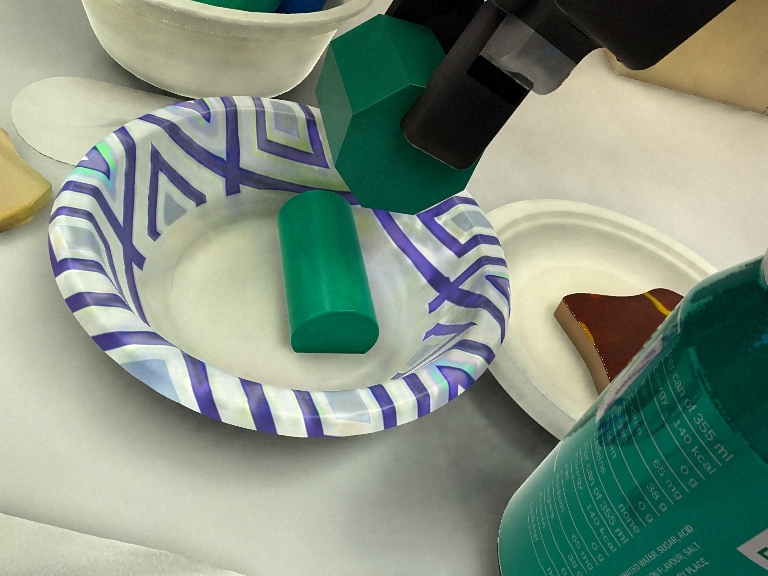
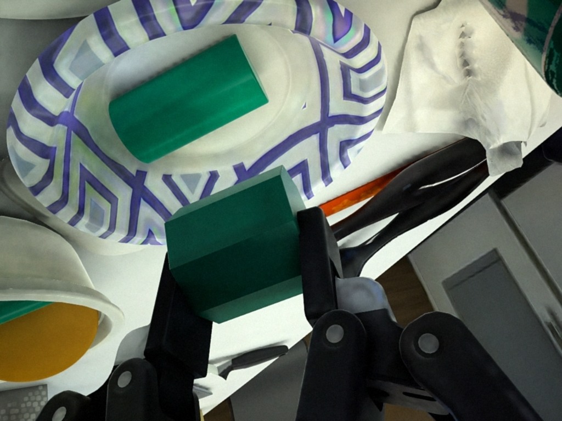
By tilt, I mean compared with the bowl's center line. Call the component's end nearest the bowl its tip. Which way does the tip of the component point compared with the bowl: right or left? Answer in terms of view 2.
Right
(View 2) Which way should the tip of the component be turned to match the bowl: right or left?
Left
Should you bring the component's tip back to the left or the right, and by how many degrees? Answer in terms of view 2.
The left, 3°
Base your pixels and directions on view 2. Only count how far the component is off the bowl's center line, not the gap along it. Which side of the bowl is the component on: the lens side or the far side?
the lens side
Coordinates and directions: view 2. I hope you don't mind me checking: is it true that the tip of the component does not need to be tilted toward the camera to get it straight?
No
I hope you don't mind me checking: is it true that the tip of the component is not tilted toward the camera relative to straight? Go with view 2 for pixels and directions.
Yes
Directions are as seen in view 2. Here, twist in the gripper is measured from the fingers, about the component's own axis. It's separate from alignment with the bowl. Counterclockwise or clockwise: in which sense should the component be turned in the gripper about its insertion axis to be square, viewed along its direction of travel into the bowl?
Counterclockwise
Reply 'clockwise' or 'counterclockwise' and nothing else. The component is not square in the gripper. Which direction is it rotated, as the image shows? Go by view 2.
clockwise
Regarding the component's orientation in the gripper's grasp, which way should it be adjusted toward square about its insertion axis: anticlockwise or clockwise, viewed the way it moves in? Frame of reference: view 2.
Anticlockwise
